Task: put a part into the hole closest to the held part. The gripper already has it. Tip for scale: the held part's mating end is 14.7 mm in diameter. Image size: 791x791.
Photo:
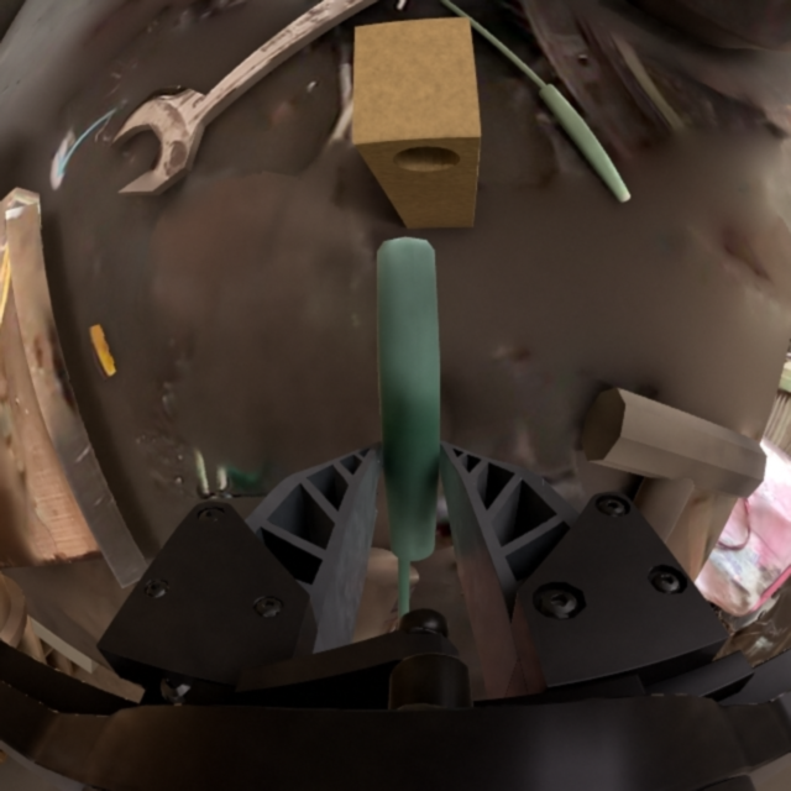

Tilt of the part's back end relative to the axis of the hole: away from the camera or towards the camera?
away
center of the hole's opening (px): (426,159)
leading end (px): (405,236)
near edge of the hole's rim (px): (427,146)
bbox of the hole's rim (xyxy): [392, 146, 460, 171]
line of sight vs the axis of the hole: 67 degrees
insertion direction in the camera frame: [-0.01, -0.98, -0.18]
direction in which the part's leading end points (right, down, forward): [-0.03, -0.94, -0.33]
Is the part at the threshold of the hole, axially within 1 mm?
no
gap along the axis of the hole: 20.6 mm
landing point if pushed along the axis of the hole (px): (403,160)
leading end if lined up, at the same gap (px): (428,236)
